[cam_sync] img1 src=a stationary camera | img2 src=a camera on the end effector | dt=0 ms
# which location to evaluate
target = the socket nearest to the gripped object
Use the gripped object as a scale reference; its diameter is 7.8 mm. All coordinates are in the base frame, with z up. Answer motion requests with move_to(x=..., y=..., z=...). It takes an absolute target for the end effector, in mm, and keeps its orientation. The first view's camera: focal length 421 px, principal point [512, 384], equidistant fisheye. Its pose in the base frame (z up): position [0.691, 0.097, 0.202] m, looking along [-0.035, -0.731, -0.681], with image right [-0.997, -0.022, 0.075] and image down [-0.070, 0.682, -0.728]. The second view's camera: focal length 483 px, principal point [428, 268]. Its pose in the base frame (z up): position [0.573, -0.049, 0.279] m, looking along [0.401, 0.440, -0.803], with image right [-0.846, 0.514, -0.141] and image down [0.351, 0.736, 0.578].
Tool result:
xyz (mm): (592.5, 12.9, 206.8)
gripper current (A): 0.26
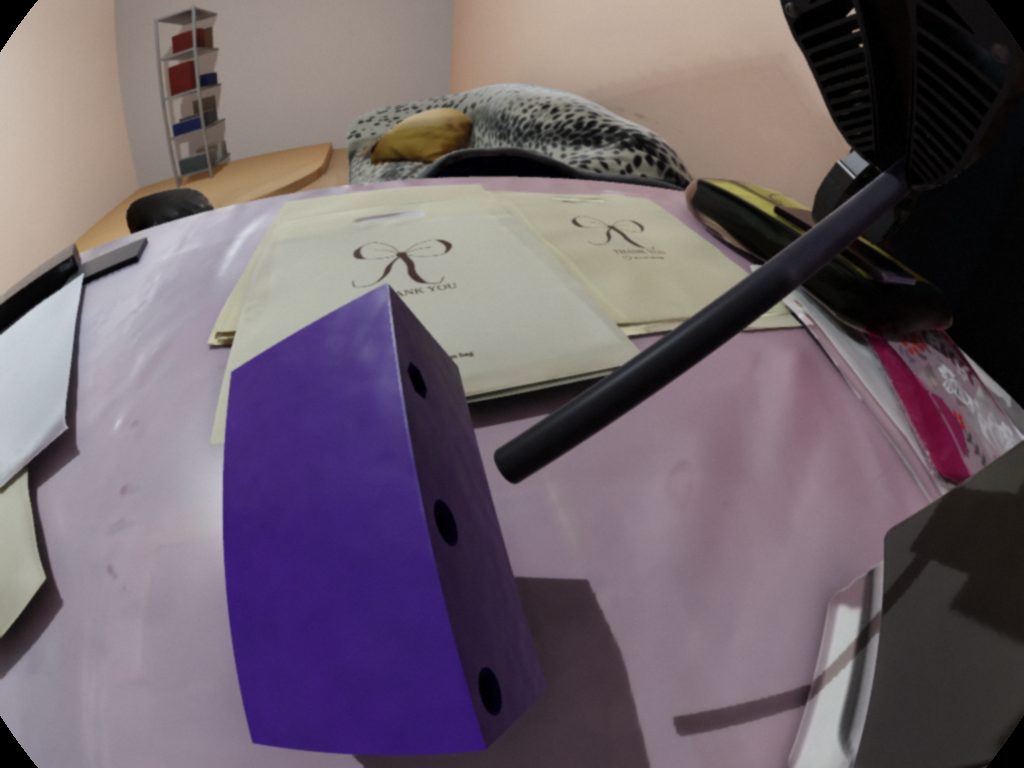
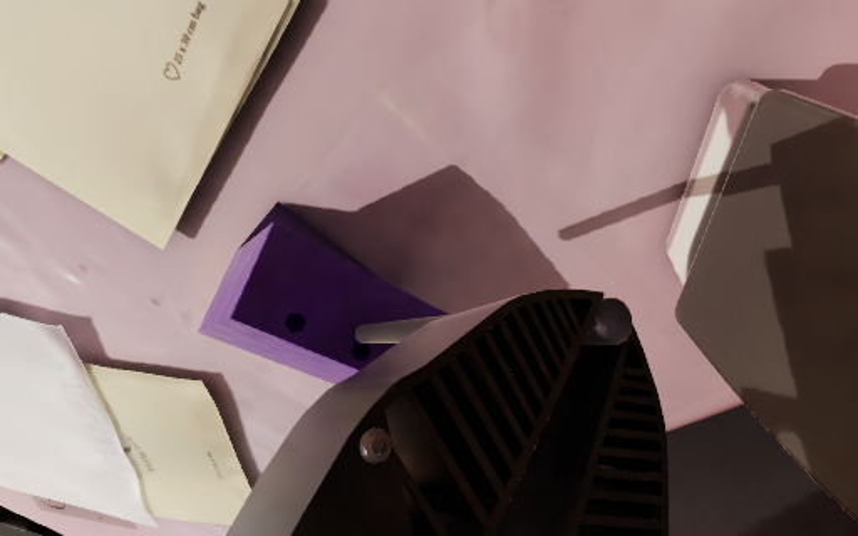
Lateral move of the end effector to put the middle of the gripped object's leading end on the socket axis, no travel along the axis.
move_to(x=591.4, y=21.3, z=208.2)

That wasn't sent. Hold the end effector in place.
move_to(x=592.5, y=12.9, z=206.8)

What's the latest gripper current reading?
0.26 A
